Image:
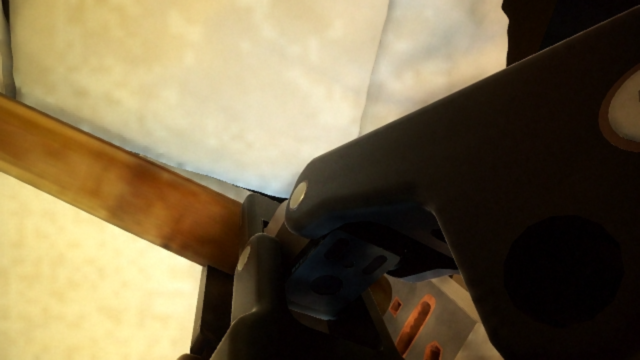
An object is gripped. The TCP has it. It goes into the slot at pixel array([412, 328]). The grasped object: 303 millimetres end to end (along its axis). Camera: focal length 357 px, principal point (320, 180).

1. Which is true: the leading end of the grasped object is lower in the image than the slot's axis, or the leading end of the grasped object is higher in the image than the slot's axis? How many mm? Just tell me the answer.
2.3 mm higher
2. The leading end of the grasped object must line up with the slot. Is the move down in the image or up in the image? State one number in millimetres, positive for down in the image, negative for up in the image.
+2.3
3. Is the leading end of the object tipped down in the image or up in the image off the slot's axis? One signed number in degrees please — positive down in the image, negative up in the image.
+1
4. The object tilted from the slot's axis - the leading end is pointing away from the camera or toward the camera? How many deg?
0 degrees
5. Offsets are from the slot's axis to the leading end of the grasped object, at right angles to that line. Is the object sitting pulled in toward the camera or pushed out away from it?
Pulled in toward the camera, 7.0 mm.
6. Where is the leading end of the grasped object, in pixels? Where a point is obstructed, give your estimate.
(382, 308)
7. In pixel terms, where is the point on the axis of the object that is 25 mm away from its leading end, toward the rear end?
(323, 281)
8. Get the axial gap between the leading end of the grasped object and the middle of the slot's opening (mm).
20.2
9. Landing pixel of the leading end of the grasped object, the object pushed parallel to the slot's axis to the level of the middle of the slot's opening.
(425, 327)
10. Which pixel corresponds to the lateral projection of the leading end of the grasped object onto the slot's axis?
(370, 309)
